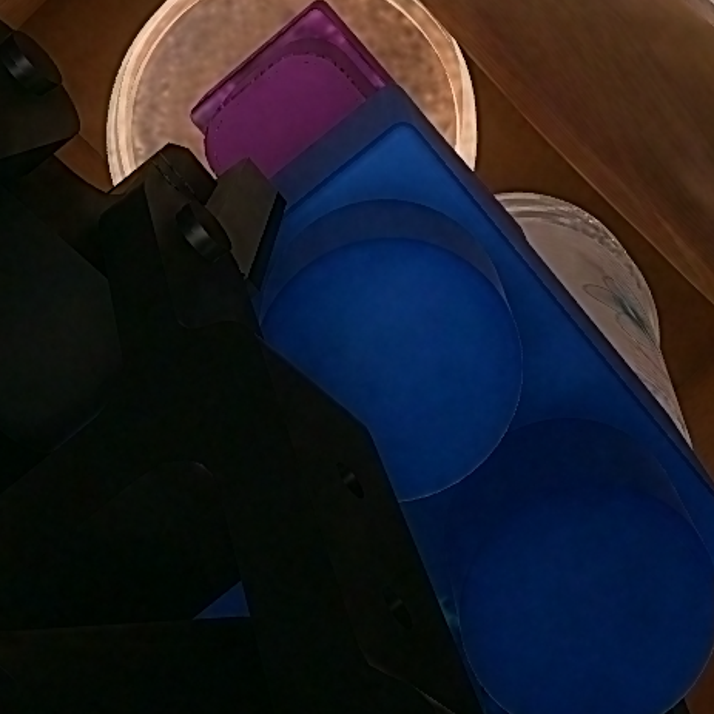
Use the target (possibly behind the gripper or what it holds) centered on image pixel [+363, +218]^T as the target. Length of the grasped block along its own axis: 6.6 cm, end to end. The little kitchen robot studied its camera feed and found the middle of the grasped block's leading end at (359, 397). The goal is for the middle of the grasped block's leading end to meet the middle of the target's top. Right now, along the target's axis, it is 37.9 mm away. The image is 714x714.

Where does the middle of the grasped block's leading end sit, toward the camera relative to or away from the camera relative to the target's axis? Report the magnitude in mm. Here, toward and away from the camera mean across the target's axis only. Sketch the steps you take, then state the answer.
Leading end at (359, 397), target at (363, 218)
Gap along the axis ≈ 37.9 mm
Pushed straight on, it lands at (361, 308)
Its miss has a component of 89.7 px away from the camera
Scale that way ≈ 5.9 px/mm
Offset = 89.7 / 5.9 = 15.2 mm
Final answer: 15.2 mm away
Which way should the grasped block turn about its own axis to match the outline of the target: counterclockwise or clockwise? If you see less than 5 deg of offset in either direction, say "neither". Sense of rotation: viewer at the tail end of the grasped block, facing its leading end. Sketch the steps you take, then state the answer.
Across its leading end, its midline runs from (181, 541) to (538, 253)
Matched to the target, that would run from (185, 546) to (534, 249)
So it's rolled about 1° clockwise
Final answer: neither
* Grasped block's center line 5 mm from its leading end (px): (360, 411)
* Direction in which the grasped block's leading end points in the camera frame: [-0.07, -0.08, 0.99]
